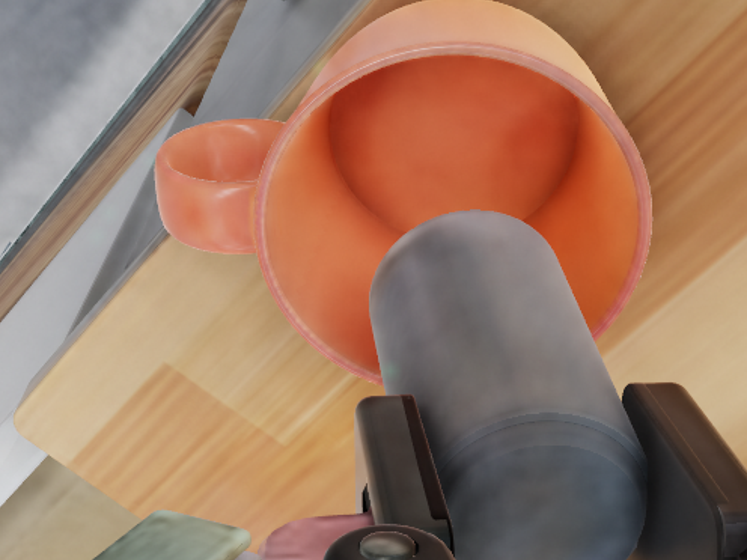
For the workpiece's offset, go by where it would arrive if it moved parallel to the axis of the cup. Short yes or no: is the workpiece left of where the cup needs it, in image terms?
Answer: No

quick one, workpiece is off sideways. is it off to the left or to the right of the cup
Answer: to the right

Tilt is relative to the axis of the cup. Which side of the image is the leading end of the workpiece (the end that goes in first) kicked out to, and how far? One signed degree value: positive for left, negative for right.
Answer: 9°

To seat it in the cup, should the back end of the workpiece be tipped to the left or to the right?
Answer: left

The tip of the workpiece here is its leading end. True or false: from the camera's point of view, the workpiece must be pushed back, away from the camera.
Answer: False

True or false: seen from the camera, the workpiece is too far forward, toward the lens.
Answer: False
